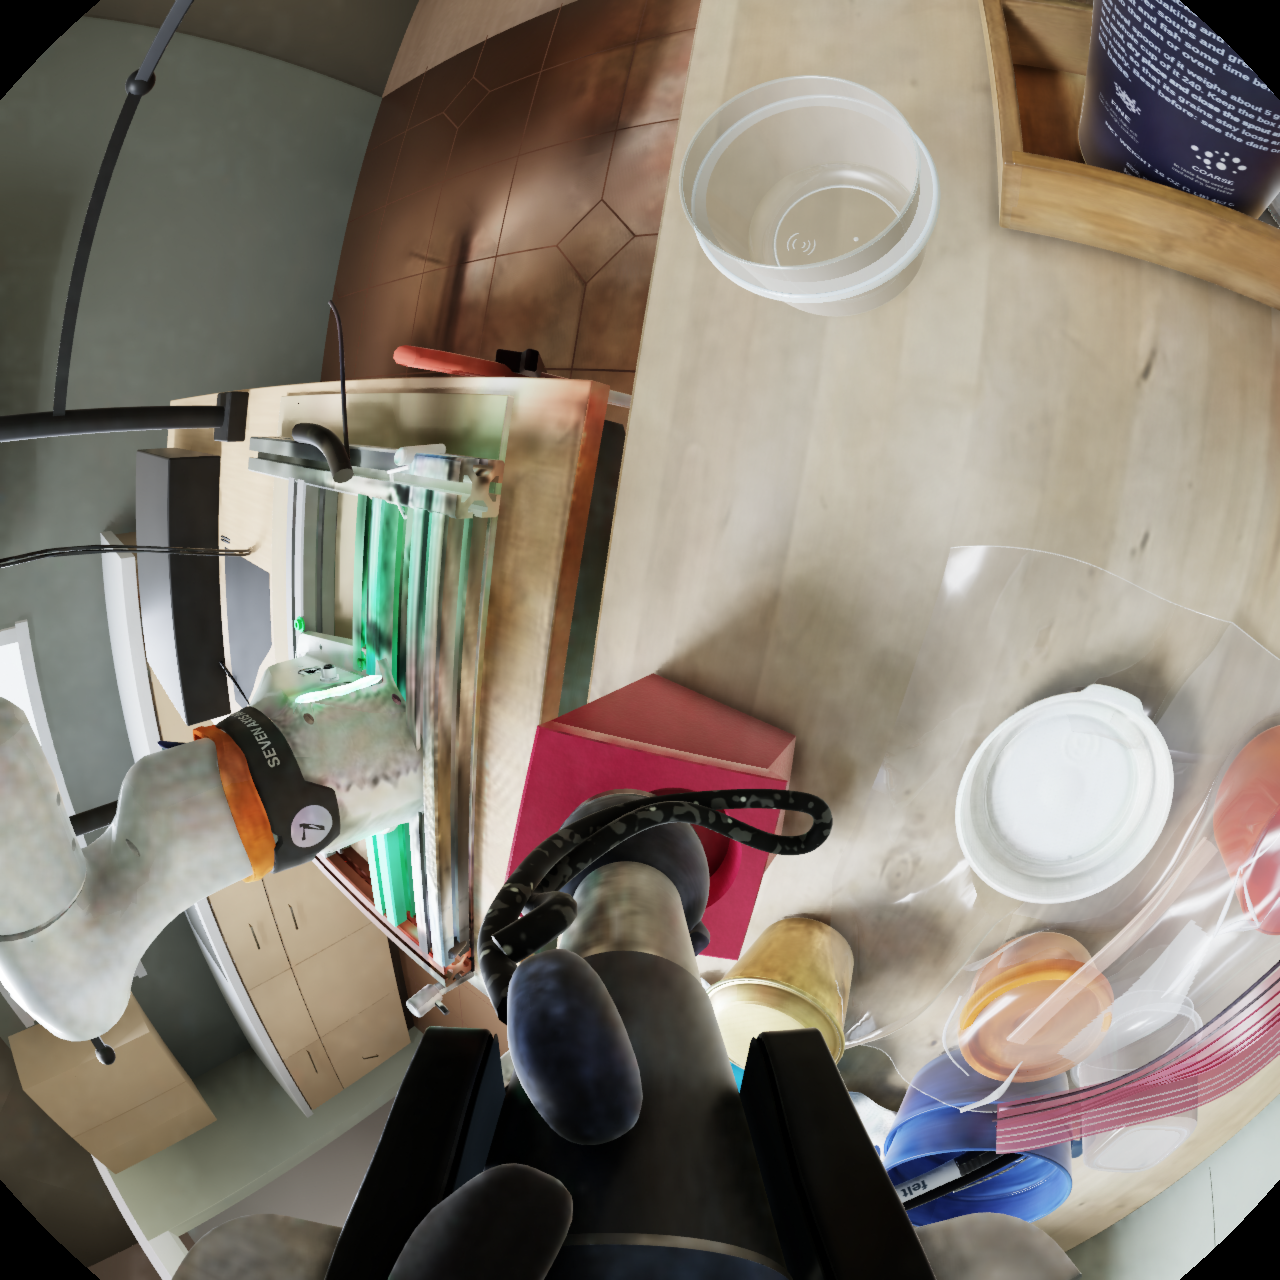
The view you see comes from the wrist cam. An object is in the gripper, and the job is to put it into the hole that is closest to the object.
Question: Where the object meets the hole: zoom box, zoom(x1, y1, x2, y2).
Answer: zoom(270, 540, 1010, 1280)
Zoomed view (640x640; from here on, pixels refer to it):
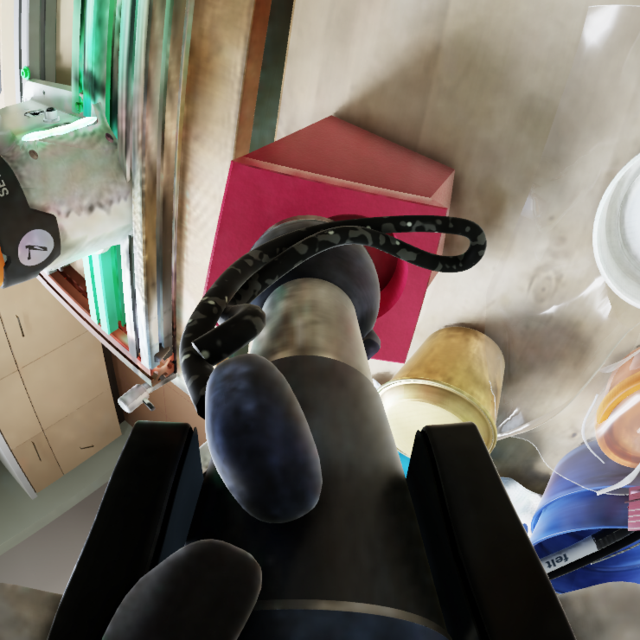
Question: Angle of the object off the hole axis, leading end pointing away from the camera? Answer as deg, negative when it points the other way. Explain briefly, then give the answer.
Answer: Leading end at (309, 273)
50 mm back along its center line: (309, 326)
If it were straight, that would be at (306, 328)
The difference has a component of 1.3 px towards the camera
At about 3.56 px/mm, that's 1.3 / 3.56 = 0.4 mm
Its tail end leans asin(0.4 / 50) = 0° that way
So: 0
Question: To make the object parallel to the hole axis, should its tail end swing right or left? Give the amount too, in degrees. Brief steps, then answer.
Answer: Leading end at (309, 273)
50 mm back along its center line: (309, 326)
If it were straight, that would be at (306, 328)
The difference has a component of 2.5 px right
At about 3.99 px/mm, that's 2.5 / 3.99 = 0.6 mm
Its tail end leans asin(0.6 / 50) = 1° that way, so its leading end points left
So: left, 1 degree
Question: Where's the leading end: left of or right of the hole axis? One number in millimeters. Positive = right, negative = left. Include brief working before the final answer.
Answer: Leading end at (309, 273), hole at (349, 271)
Gap along the axis ≈ 25.1 mm
Pushed straight in, it lands at (309, 255)
Its miss has a component of 37.5 px left
Scale that way ≈ 2.52 px/mm
Offset = 37.5 / 2.52 = 14.9 mm
So: -14.9
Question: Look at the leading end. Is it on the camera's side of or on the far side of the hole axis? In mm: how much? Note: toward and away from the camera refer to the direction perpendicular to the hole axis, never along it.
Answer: camera's side, 8.4 mm
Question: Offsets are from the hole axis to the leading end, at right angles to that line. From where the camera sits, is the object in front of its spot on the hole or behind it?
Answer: in front
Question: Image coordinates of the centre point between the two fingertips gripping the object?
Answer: (301, 483)
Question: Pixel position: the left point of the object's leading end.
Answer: (248, 278)
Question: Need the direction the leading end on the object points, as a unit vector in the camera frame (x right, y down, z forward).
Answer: [-0.02, 0.09, 1.00]
